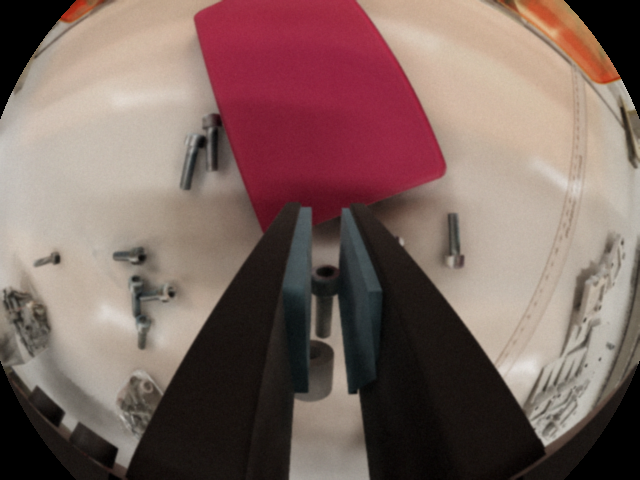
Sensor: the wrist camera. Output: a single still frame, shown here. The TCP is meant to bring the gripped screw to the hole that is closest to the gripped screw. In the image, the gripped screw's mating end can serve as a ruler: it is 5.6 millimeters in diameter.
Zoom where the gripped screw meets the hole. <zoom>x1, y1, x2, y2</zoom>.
<zoom>230, 250, 400, 420</zoom>
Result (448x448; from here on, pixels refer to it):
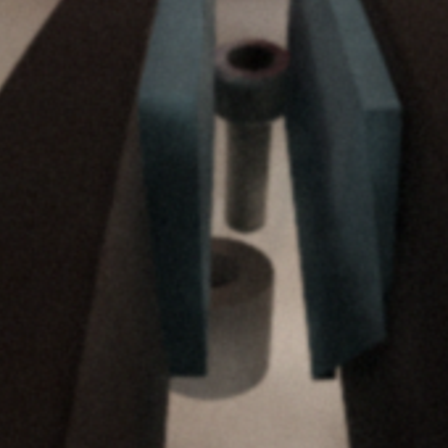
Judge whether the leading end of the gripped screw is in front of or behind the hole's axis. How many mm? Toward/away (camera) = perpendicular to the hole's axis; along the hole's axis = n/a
behind, 8 mm
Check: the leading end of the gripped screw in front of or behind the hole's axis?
behind
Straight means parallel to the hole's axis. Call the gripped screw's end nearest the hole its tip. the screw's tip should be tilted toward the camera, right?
yes
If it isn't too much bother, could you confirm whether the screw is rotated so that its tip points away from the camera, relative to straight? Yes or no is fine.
Yes
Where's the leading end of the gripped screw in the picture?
(245, 221)
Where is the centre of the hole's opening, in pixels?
(209, 269)
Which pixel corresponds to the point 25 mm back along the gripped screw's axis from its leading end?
(250, 65)
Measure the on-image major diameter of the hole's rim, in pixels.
65 px
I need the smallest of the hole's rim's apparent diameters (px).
36 px
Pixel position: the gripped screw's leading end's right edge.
(266, 221)
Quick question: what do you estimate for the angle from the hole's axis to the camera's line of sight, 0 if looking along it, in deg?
55°
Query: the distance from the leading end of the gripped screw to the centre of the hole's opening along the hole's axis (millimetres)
3 mm
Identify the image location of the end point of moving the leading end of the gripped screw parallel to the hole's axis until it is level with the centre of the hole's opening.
(244, 237)
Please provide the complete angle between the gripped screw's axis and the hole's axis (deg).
16°
